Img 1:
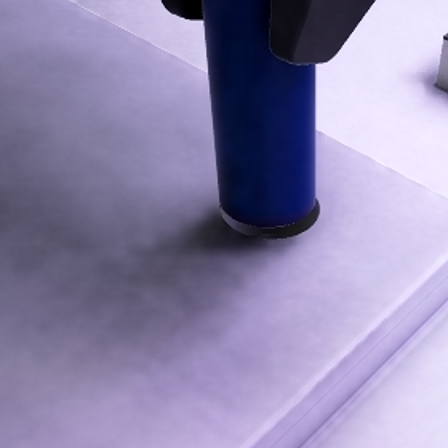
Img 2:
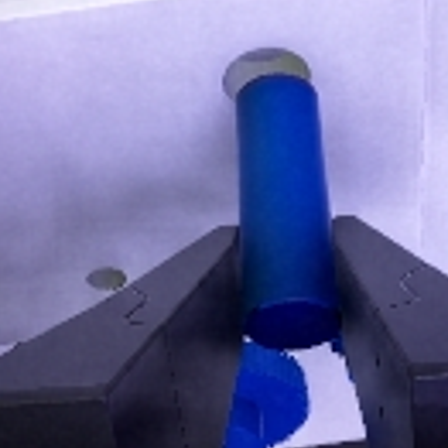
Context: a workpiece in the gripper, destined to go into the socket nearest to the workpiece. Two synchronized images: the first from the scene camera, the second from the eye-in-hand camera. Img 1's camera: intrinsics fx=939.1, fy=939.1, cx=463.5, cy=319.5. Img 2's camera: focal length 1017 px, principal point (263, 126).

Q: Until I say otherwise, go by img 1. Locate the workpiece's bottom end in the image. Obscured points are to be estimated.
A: (268, 199)
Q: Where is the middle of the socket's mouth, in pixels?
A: (270, 206)
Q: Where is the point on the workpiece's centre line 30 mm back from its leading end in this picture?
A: (260, 36)
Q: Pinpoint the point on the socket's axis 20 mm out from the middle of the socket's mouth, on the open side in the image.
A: (271, 108)
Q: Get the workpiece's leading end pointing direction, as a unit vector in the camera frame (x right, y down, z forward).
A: [-0.11, 0.72, 0.69]
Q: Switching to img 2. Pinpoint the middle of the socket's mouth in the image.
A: (266, 80)
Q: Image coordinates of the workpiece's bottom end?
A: (276, 100)
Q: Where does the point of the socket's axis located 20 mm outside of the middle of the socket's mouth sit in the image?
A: (277, 159)
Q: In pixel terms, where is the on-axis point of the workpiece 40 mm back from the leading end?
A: (288, 276)
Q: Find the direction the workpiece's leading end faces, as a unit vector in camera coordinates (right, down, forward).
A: [-0.04, -0.74, 0.67]
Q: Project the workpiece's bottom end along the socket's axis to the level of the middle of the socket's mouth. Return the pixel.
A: (274, 87)
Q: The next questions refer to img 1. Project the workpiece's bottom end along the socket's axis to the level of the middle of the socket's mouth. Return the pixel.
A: (267, 216)
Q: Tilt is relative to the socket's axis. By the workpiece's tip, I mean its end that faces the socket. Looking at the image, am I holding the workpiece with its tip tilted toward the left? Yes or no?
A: No
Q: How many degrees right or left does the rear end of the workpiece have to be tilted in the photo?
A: 2.5° right.
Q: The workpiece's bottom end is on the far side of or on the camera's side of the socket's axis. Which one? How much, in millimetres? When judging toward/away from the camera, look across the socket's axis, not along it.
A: Camera's side, 3 mm
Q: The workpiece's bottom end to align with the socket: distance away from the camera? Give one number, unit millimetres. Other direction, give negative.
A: 3
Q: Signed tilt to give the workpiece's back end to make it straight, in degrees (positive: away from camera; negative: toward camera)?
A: -2.1°
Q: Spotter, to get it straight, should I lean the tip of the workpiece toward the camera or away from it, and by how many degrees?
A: Away from the camera, 2.1°
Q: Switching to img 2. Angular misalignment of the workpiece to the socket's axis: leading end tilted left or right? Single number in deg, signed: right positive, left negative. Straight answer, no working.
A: 3.2
